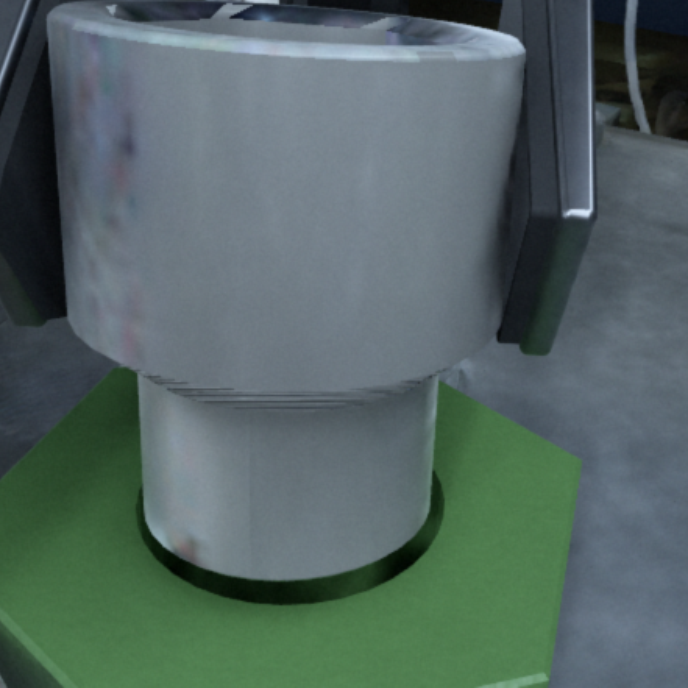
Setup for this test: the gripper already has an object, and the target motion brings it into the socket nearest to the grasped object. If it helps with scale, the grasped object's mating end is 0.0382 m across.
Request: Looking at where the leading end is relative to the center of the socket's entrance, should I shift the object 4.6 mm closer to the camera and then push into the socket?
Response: Not yet. That move goes the wrong way. Swing the object's back end 8 degrees closer to the camera, pivoting on its leading end. Move the object 4.6 mm farther from the camera. Then slide it straight in.
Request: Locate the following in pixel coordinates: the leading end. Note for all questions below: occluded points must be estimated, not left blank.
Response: (291, 501)
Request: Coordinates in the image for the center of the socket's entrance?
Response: (295, 495)
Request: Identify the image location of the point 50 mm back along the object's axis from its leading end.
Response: (296, 141)
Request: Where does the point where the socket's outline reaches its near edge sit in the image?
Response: (292, 605)
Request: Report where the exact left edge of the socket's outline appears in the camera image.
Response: (137, 496)
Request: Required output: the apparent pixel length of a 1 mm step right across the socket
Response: 7.1
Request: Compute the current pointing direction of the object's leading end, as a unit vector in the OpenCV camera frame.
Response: [-0.09, 0.93, 0.35]
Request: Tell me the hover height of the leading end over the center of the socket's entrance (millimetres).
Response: 2.7 mm
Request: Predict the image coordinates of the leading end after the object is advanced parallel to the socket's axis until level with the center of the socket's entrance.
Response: (290, 516)
